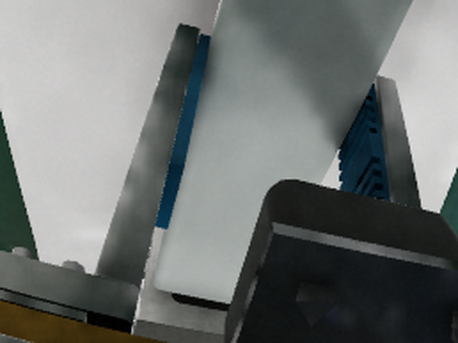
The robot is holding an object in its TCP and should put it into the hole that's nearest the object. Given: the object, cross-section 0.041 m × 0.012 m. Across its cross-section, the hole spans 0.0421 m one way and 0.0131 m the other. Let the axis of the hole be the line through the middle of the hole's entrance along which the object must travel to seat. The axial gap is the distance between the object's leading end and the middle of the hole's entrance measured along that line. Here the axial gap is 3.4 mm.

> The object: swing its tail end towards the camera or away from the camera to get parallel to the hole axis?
away
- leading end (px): (205, 285)
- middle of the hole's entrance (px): (224, 296)
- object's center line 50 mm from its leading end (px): (235, 209)
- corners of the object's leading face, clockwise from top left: (155, 261), (258, 282), (255, 308), (150, 287)
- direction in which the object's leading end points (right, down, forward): [-0.19, 0.66, 0.72]
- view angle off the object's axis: 31°
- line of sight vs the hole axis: 34°
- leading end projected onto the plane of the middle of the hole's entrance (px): (203, 289)
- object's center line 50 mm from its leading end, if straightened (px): (237, 202)
